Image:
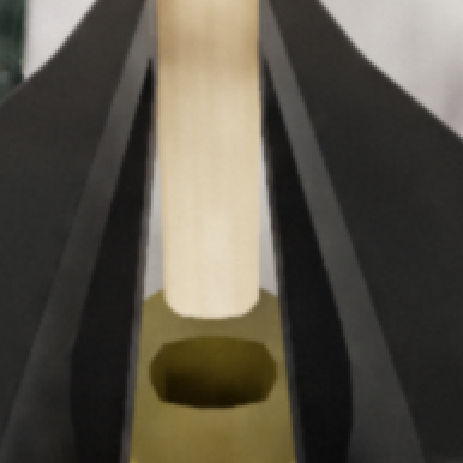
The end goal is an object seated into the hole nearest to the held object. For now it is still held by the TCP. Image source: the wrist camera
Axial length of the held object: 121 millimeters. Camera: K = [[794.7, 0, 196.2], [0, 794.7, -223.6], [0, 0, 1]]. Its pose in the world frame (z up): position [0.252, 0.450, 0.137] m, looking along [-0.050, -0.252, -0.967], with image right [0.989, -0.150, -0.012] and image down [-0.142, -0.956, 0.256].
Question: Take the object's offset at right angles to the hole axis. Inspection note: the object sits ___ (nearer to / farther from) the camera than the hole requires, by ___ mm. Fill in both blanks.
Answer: Farther from, 1.5 mm
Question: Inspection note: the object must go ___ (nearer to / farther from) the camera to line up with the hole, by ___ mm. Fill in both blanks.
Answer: Nearer to, 1.5 mm
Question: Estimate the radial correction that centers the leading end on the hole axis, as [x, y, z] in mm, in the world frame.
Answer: [0.0, 0.0, 1.5]
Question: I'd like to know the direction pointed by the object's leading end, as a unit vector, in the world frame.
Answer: [-0.13, -0.99, 0.01]
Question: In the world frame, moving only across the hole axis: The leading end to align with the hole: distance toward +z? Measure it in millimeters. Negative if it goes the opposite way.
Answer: +1.5
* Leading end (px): (211, 303)
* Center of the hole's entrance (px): (213, 370)
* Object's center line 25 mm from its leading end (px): (209, 170)
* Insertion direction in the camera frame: [0.02, 0.97, 0.26]
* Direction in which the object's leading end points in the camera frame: [0.02, 0.97, 0.25]
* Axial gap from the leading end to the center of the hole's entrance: 11.8 mm
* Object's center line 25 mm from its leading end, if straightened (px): (208, 171)
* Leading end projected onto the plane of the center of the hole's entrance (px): (213, 361)
